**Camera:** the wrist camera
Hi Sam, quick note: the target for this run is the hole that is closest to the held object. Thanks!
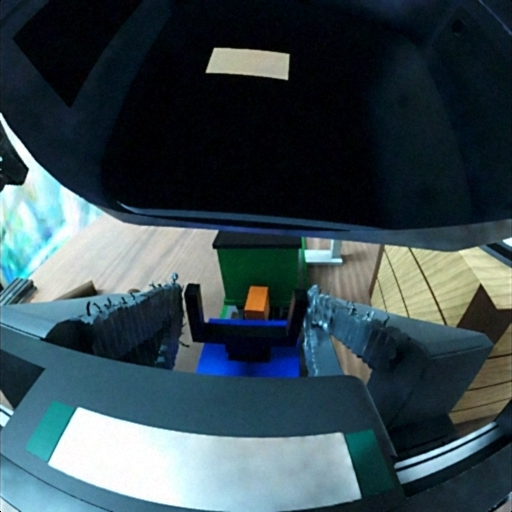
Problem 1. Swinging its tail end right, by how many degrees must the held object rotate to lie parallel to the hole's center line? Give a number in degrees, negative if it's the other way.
-7
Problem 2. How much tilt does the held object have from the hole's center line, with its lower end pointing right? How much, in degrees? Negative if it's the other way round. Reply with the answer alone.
-7
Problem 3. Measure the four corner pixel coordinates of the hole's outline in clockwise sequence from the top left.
[232, 345], [269, 347], [268, 361], [229, 359]
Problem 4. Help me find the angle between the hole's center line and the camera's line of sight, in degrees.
34°
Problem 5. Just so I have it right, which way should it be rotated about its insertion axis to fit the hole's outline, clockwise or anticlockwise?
Clockwise
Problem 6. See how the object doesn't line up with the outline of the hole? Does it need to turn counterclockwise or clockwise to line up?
clockwise
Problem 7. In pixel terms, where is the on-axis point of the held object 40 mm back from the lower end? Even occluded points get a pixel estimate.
[246, 297]
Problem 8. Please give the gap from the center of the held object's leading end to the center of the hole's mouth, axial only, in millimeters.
4 mm
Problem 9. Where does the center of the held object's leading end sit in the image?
[244, 349]
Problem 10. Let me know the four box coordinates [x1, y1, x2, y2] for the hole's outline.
[229, 345, 269, 361]
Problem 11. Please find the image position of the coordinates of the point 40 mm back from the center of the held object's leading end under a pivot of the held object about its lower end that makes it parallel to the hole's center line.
[234, 297]
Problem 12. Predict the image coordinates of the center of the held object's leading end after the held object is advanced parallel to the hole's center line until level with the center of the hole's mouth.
[244, 353]
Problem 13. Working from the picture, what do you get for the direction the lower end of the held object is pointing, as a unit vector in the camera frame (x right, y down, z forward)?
[-0.06, 0.84, 0.55]
